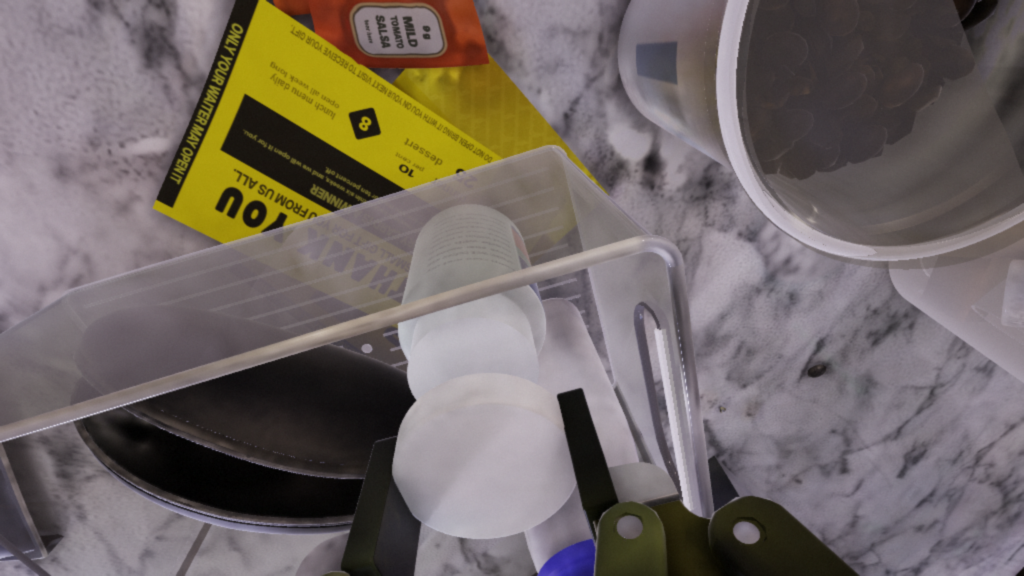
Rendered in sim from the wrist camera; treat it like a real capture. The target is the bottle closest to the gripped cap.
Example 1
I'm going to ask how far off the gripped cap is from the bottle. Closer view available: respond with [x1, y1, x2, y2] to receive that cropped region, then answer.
[340, 230, 670, 560]
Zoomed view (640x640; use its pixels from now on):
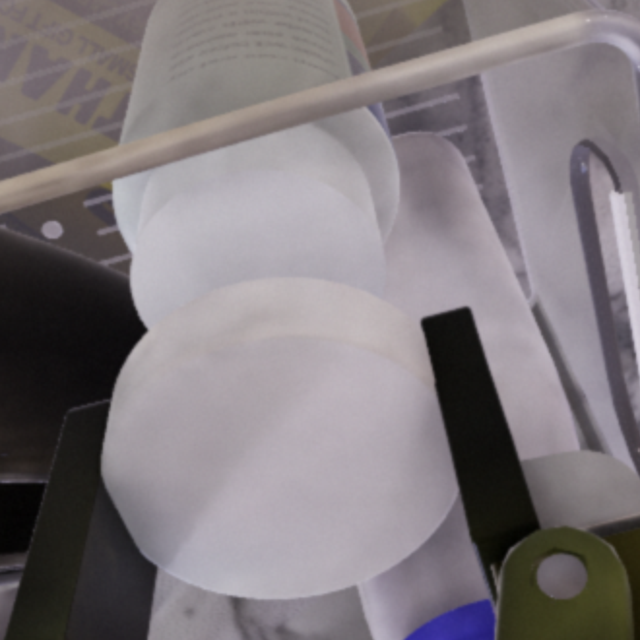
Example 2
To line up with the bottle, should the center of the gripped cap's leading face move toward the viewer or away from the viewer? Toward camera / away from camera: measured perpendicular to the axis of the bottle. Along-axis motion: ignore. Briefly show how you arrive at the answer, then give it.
Leading end at (283,415), bottle at (259,281)
Gap along the axis ≈ 25.1 mm
Pushed straight on, it lands at (277,303)
Its miss has a component of 22.8 px away from the viewer
Scale that way ≈ 5.1 px/mm
Offset = 22.8 / 5.1 = 4.5 mm
Final answer: Toward
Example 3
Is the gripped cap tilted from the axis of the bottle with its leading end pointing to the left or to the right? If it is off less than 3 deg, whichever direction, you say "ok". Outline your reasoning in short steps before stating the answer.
Leading end at (283,415)
10 mm back along its center line: (285,472)
If it were straight, that would be at (286,472)
The difference has a component of 0.5 px to the left
At about 7.83 px/mm, that's 0.5 / 7.83 = 0.1 mm
Its rear end leans asin(0.1 / 10) = 1° that way, so its leading end points to the right
Final answer: ok
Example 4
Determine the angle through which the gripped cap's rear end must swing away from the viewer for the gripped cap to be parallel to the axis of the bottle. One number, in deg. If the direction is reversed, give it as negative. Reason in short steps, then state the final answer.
Leading end at (283,415)
10 mm back along its center line: (285,472)
If it were straight, that would be at (286,472)
The difference has a component of 0.2 px toward the viewer
At about 5.73 px/mm, that's 0.2 / 5.73 = 0.0 mm
Its rear end leans asin(0.0 / 10) = 0° that way
Final answer: 0
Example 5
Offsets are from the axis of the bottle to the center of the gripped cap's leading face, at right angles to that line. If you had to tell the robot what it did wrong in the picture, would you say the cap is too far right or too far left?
I'd say it's too far right.
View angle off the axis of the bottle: 36 deg
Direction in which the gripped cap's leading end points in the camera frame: [-0.08, -0.43, 0.90]
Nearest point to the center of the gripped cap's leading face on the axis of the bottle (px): (261,392)
